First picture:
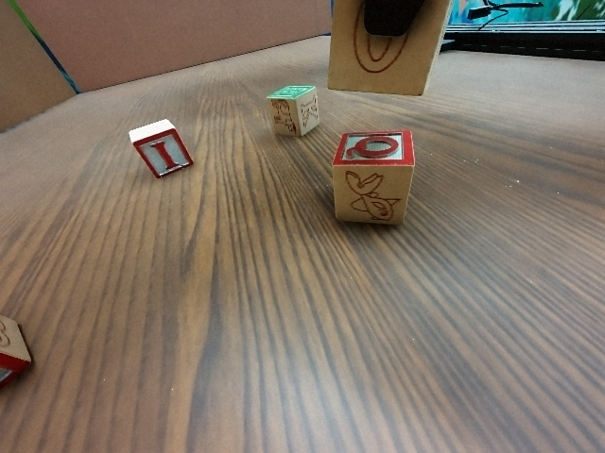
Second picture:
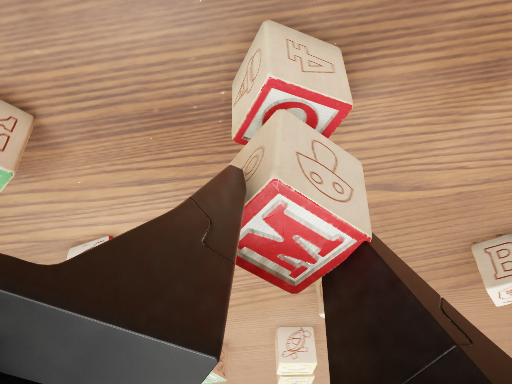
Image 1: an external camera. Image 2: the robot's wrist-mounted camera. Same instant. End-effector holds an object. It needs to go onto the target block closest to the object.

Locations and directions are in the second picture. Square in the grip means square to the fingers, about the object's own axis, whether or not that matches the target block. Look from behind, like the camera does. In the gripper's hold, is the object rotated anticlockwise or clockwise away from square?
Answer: It's rotated clockwise by 10 degrees.

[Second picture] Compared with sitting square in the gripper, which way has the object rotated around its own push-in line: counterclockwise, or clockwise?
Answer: It has rotated clockwise, by 10 degrees.

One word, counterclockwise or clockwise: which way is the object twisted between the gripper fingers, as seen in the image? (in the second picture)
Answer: clockwise

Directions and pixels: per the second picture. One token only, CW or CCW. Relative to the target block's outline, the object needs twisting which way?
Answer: CCW

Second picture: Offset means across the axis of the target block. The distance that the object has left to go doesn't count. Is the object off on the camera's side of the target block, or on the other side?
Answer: the camera's side

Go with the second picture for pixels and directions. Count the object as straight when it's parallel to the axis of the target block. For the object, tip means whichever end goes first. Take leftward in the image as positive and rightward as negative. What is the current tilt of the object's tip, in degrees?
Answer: -5°

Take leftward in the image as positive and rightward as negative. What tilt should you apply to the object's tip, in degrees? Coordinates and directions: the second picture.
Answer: 5°

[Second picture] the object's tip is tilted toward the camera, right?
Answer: no

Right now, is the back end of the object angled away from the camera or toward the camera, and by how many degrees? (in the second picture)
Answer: Toward the camera, 12 degrees

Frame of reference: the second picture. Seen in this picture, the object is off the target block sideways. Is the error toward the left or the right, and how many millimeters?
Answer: Toward the left, 2 mm
